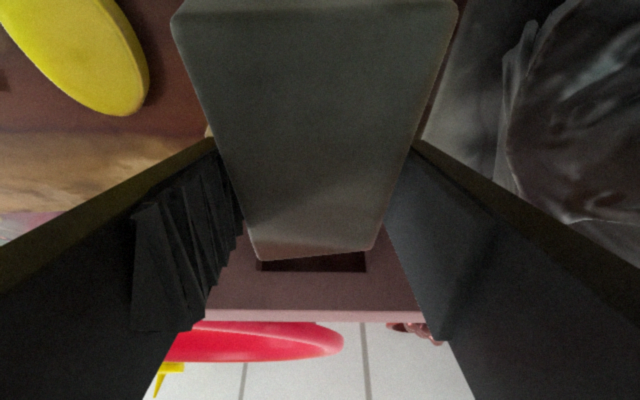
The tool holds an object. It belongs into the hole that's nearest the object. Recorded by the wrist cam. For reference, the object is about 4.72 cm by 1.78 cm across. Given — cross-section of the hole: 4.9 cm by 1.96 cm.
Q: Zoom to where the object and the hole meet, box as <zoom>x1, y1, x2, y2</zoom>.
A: <zoom>100, 0, 460, 360</zoom>
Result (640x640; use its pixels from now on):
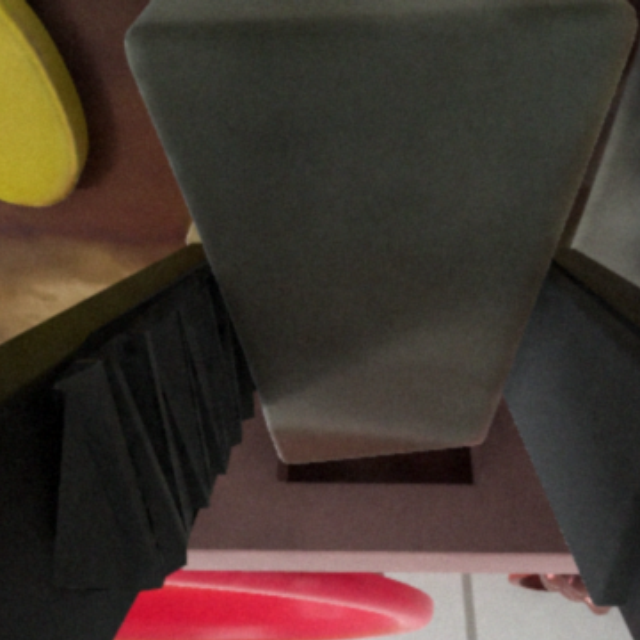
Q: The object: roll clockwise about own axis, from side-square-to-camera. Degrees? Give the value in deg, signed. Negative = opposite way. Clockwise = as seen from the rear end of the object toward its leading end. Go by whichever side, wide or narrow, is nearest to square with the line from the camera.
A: -5
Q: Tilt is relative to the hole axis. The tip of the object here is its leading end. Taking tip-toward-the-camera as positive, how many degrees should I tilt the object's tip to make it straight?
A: -3 degrees
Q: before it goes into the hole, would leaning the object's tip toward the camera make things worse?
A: yes
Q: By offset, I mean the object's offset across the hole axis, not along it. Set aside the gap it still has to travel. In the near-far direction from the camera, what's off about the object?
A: It's too far from the camera.
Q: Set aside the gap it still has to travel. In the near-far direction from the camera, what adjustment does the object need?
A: Move it nearer the camera.
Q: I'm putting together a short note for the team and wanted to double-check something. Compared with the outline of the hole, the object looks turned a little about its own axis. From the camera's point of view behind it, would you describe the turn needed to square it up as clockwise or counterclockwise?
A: Clockwise
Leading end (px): (379, 423)
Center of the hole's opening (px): (379, 444)
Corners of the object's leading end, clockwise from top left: (284, 401), (466, 385), (482, 447), (281, 467)
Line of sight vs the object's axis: 30°
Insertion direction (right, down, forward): [-0.01, 0.59, 0.81]
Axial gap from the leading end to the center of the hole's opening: 4.9 mm
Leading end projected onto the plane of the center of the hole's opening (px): (380, 432)
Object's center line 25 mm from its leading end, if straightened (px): (378, 364)
